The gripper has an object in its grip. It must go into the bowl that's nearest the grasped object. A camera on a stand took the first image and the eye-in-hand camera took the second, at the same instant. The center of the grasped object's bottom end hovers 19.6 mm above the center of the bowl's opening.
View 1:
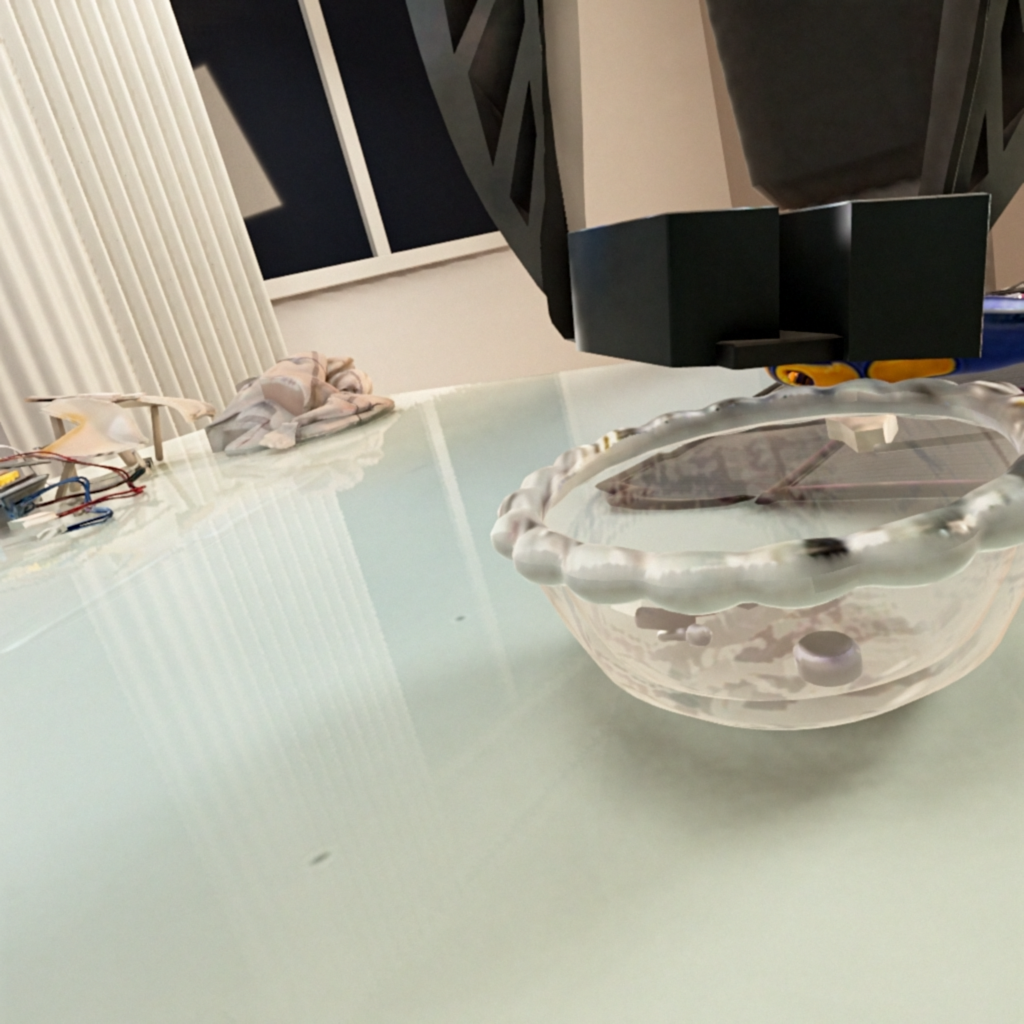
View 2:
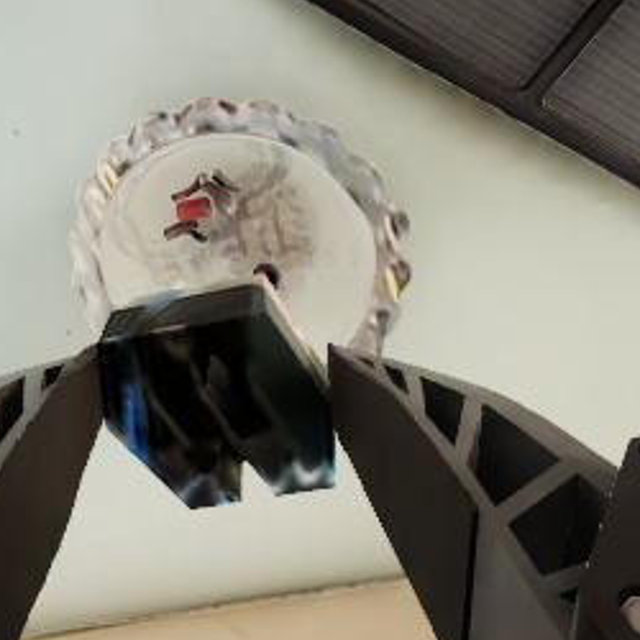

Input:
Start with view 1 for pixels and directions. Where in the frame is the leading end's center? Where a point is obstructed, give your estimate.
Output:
[742, 346]
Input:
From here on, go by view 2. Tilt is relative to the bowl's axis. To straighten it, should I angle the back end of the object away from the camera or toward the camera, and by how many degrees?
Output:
Away from the camera, 6 degrees
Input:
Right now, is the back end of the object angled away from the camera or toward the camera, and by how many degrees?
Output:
Toward the camera, 6 degrees
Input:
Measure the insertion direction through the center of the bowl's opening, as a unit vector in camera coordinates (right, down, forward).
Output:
[0.16, -0.44, 0.89]
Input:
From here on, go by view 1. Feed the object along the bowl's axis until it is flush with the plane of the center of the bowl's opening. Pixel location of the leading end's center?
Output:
[763, 477]
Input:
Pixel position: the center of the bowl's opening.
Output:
[757, 453]
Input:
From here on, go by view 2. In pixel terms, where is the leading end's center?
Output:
[223, 372]
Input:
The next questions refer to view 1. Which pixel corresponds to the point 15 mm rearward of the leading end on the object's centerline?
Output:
[746, 233]
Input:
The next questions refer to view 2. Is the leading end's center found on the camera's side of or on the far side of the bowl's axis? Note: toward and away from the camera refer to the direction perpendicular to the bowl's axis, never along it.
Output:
Far side
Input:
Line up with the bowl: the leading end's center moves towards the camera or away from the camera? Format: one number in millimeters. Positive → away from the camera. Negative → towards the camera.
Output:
-12.8
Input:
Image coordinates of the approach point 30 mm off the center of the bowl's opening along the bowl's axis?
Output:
[209, 355]
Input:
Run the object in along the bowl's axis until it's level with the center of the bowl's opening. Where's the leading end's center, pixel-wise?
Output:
[236, 323]
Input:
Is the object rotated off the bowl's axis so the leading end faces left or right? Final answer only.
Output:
Left
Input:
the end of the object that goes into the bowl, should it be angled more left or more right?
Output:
right
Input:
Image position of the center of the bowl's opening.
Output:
[232, 280]
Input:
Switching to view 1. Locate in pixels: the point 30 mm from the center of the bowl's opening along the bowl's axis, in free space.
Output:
[726, 266]
